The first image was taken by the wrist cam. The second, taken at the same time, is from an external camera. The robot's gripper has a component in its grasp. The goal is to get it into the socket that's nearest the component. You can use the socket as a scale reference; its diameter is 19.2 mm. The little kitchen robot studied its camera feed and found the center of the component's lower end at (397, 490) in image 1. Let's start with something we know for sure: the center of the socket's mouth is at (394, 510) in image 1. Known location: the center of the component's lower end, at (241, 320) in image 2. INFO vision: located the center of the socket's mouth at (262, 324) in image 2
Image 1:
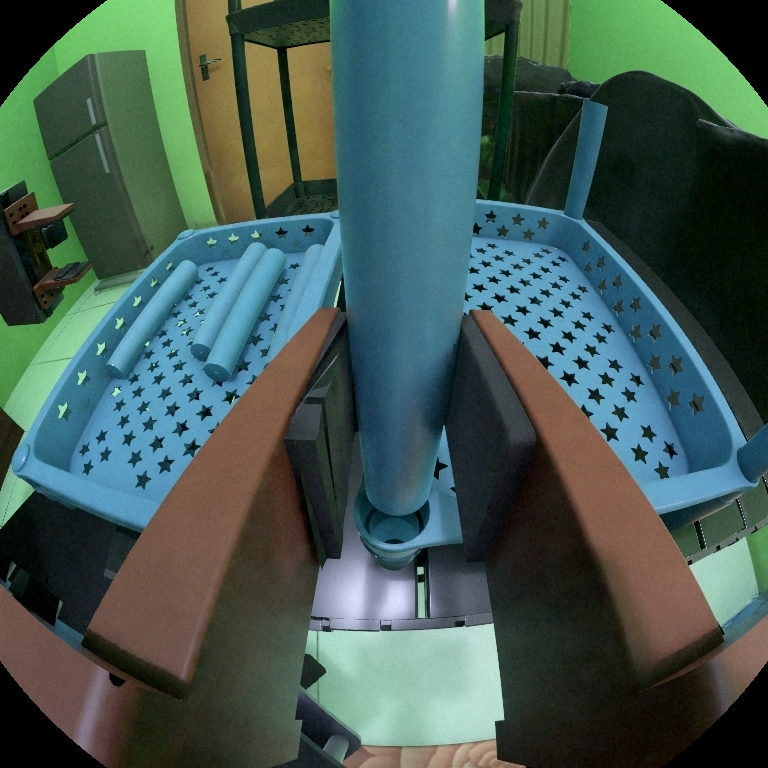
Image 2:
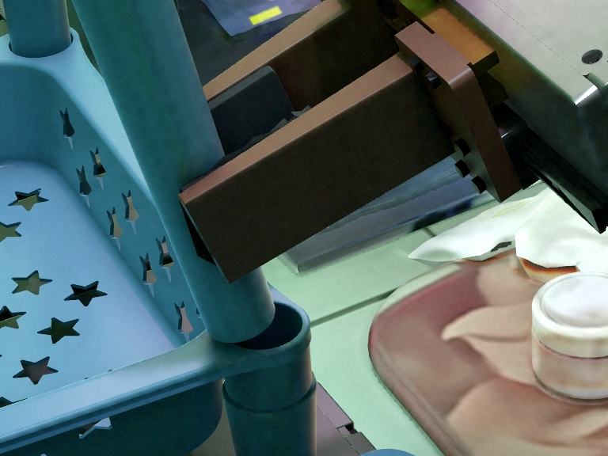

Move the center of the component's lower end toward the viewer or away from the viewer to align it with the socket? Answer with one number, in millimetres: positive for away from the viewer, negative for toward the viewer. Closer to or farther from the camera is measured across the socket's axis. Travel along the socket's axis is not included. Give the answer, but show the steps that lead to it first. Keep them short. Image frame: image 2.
Image 2: lower end at (241, 320), socket at (262, 324)
Image 1: lower end at (397, 490), socket at (394, 510)
Let g be the gap along the axis, d the offset away from image 2's camera, and s the offset to the right in image 2
s ≈ -5.0 mm
In image 2 it looks 1.5 mm out along the axis: 0.8 g + 0.6 d = 1.5
In image 1 it looks 0.8 mm across the axis (right is positive): 0.93 d - 0.36 s = 0.8
Solving: g = 2.7 mm, d = -1.1 mm
Final answer: 1.1
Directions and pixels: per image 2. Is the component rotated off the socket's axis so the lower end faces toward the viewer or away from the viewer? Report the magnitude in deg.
Away, 3°
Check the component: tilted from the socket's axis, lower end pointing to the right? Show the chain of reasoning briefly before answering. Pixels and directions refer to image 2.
Lower end at (241, 320)
50 mm back along its center line: (182, 161)
If it were straight, that would be at (222, 146)
The difference has a component of 40.8 px to the left
At about 4.36 px/mm, that's 40.8 / 4.36 = 9.4 mm
Its upper end leans asin(9.4 / 50) = 11° that way, so its lower end points to the right
Final answer: Yes
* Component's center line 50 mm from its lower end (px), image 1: (404, 327)
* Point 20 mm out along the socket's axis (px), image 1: (394, 482)
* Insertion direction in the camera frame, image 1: [0.02, 0.64, 0.76]
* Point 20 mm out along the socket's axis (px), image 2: (255, 257)
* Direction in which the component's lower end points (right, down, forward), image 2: [0.25, 0.76, 0.60]
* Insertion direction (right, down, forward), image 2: [0.07, 0.82, 0.56]
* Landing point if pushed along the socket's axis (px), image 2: (242, 329)
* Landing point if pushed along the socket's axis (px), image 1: (397, 493)
